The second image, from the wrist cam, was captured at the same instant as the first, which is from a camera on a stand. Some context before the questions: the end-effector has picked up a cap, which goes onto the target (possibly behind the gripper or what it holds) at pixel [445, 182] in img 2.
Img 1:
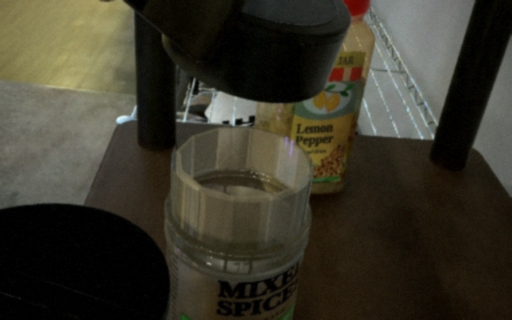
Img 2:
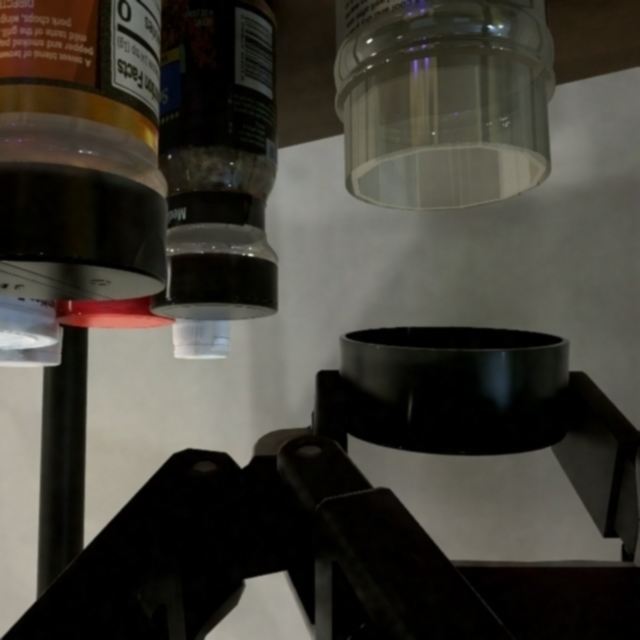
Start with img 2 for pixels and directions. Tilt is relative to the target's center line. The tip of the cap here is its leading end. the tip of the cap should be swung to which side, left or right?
left

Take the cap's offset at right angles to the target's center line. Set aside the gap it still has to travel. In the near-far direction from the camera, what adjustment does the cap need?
Move it farther from the camera.

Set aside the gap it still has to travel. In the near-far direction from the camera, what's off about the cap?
It's too near the camera.

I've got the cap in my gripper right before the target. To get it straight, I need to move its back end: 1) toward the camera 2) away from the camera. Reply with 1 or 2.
1

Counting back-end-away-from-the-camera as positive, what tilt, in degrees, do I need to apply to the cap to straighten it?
-12 degrees
